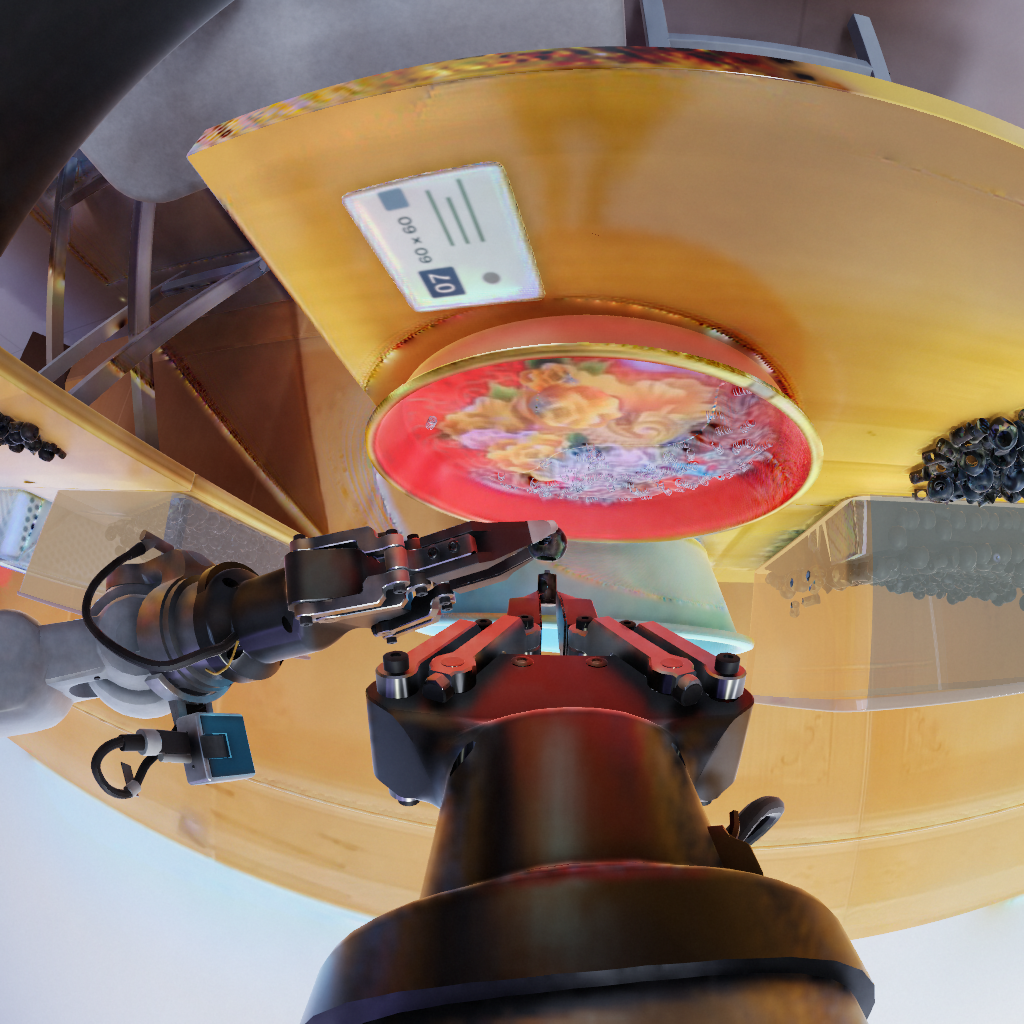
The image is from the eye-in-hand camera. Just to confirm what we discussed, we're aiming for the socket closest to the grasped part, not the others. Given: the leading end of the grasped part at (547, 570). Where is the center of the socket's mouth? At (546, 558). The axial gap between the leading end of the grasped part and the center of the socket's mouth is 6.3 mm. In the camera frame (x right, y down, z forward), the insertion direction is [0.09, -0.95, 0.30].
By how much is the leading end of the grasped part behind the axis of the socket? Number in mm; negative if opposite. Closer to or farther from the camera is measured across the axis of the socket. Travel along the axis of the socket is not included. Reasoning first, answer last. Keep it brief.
Leading end at (547, 570), socket at (546, 558)
Gap along the axis ≈ 6.3 mm
Pushed straight in, it lands at (548, 556)
Its miss has a component of 2.1 px toward the viewer
Scale that way ≈ 0.5 px/mm
Offset = 2.1 / 0.5 = 4.2 mm
Answer: -4.2
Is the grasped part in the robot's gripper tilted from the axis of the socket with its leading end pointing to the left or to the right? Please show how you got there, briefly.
Leading end at (547, 570)
10 mm back along its center line: (547, 592)
If it were straight, that would be at (545, 592)
The difference has a component of 1.5 px to the right
At about 2.3 px/mm, that's 1.5 / 2.3 = 0.7 mm
Its tail end leans asin(0.7 / 10) = 4° that way, so its leading end points to the left
Answer: left
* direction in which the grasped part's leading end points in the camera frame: [0.02, -0.95, 0.31]
